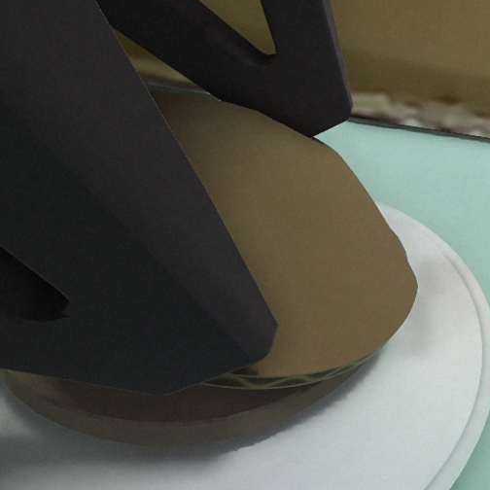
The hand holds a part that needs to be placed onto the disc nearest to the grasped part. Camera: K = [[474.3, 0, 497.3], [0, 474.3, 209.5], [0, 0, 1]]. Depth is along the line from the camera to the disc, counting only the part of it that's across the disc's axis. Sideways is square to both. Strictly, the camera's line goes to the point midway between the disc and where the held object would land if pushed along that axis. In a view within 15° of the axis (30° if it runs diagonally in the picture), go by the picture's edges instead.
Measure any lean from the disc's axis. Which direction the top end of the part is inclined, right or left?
It is inclined to the right.

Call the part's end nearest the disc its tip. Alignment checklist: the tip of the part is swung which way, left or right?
left

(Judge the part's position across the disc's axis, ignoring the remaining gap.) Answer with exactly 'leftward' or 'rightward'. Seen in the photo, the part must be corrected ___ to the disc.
leftward

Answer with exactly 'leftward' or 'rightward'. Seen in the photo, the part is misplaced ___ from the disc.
rightward

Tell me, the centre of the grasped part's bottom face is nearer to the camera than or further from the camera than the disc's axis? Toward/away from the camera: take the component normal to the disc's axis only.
nearer

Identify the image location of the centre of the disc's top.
(236, 264)

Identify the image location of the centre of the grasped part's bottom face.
(254, 224)

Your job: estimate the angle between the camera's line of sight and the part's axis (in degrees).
49°

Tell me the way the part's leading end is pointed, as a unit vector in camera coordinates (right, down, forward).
[-0.59, 0.69, 0.42]

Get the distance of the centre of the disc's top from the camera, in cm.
8.8 cm

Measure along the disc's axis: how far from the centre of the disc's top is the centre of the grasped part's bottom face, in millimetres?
10.0 mm

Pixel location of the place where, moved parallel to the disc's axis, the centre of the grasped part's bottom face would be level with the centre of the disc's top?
(254, 273)
